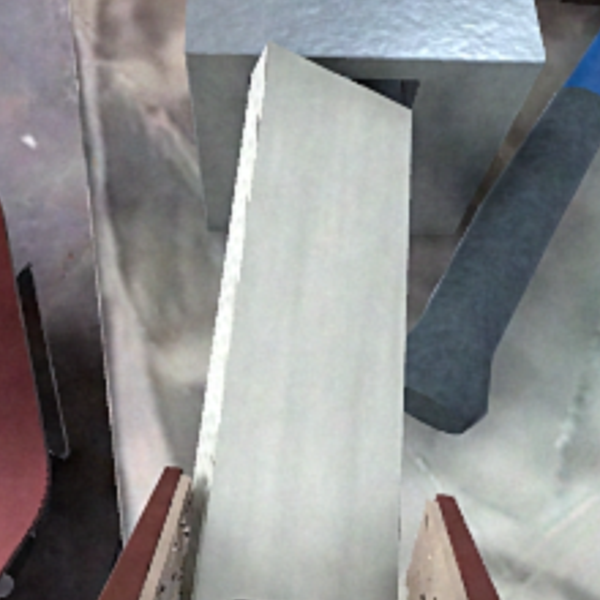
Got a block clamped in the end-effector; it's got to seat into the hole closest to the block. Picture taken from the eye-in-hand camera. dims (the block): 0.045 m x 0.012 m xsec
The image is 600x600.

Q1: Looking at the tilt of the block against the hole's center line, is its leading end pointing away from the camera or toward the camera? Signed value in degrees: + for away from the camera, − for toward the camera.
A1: 1
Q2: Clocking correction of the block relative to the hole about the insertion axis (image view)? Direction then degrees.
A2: CCW 22 deg
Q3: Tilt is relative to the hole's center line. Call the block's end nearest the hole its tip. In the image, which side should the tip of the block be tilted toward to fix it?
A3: Left
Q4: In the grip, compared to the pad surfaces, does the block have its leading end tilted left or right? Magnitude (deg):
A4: 0°
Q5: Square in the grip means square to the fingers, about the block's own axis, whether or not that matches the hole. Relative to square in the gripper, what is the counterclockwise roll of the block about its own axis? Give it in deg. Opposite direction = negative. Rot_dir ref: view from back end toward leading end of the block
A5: -23
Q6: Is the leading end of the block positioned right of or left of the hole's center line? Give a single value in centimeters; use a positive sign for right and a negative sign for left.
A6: 0.10
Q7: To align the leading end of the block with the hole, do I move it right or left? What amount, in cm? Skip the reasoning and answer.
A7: 0.10 cm left
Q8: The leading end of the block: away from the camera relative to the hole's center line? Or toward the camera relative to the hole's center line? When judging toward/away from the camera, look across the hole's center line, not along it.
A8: Toward
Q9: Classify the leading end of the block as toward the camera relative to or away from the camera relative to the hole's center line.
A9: Toward
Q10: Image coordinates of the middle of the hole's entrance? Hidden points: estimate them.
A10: (330, 100)
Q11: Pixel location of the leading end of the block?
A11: (333, 92)
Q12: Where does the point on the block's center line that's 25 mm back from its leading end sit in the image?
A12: (327, 164)
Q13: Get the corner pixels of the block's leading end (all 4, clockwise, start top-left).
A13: (268, 38), (413, 109), (388, 137), (251, 73)
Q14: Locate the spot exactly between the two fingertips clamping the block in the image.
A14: (303, 529)
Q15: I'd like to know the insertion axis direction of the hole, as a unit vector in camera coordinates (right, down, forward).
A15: [-0.01, -0.95, 0.32]
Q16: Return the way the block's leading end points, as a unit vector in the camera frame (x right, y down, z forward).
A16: [0.09, -0.94, 0.32]
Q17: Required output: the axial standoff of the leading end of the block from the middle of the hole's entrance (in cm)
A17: 0.26
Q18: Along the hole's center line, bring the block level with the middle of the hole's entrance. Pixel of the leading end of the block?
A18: (333, 84)
